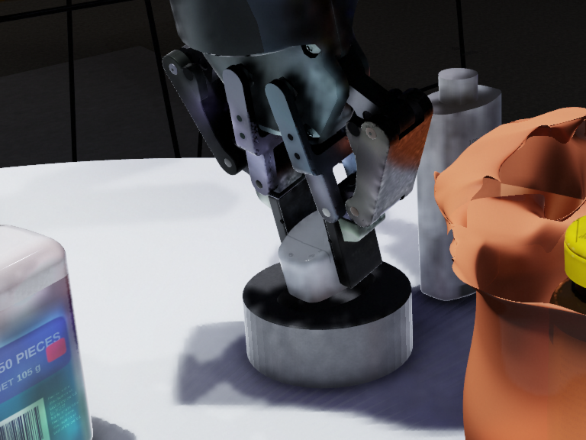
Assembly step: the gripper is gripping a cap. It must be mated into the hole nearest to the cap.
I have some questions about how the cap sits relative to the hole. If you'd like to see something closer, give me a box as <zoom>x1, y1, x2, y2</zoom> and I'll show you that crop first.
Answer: <zoom>230, 200, 460, 430</zoom>
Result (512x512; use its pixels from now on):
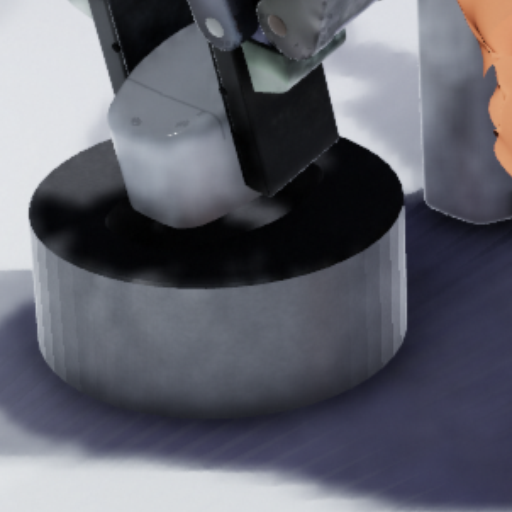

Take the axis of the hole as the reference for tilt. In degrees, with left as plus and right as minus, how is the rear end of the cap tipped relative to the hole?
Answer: +9°

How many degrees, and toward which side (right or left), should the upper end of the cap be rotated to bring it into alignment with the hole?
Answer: 9° to the right

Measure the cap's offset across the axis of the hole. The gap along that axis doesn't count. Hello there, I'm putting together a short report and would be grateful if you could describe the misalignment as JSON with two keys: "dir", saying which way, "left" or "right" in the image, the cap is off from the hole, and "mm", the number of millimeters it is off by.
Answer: {"dir": "right", "mm": 3}

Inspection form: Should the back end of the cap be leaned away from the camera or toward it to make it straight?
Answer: The back end should be leaned 13° away from the camera.

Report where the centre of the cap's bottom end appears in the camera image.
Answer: (230, 153)

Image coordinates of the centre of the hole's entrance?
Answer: (215, 197)

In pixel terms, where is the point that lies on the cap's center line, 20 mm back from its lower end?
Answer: (210, 76)

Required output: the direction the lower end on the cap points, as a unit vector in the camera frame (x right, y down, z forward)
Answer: [0.21, 0.78, 0.58]

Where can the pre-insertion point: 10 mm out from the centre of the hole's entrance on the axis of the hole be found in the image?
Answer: (213, 152)

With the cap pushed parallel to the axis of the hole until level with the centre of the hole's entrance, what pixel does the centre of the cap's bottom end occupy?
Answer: (232, 194)
